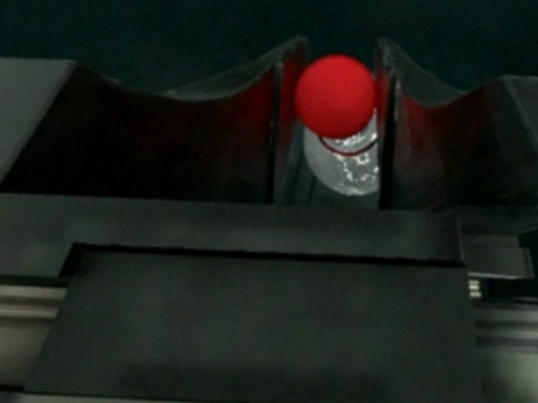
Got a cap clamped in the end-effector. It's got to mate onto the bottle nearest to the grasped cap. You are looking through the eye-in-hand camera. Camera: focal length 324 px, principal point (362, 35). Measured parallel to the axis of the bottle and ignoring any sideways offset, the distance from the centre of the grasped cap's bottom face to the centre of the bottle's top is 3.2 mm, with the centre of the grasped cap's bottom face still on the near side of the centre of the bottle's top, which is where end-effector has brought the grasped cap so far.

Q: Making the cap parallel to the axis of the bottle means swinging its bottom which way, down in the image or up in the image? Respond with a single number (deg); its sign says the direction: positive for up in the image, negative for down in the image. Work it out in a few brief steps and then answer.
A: Bottom at (338, 99)
10 mm back along its center line: (336, 96)
If it were straight, that would be at (335, 93)
The difference has a component of 3.1 px down in the image
At about 2.57 px/mm, that's 3.1 / 2.57 = 1.2 mm
Its back end leans asin(1.2 / 10) = 7° that way, so its bottom points up in the image
Answer: -7
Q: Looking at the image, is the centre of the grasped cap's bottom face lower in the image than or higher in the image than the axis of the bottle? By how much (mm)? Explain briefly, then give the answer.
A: Bottom at (338, 99), bottle at (347, 113)
Gap along the axis ≈ 3.2 mm
Pushed straight on, it lands at (338, 101)
Its miss has a component of 11.7 px up in the image
Scale that way ≈ 2.4 px/mm
Offset = 11.7 / 2.4 = 4.9 mm
Answer: 4.9 mm higher
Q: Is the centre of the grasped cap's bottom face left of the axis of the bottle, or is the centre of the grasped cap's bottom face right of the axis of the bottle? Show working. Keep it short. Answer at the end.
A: Bottom at (338, 99), bottle at (347, 113)
Gap along the axis ≈ 3.2 mm
Pushed straight on, it lands at (338, 101)
Its miss has a component of 8.4 px left
Scale that way ≈ 2.4 px/mm
Offset = 8.4 / 2.4 = 3.5 mm
Answer: left
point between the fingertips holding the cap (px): (341, 29)
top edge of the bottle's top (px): (347, 84)
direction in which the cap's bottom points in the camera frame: [0.01, 0.31, 0.95]
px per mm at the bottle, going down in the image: 2.4
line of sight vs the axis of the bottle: 12 degrees
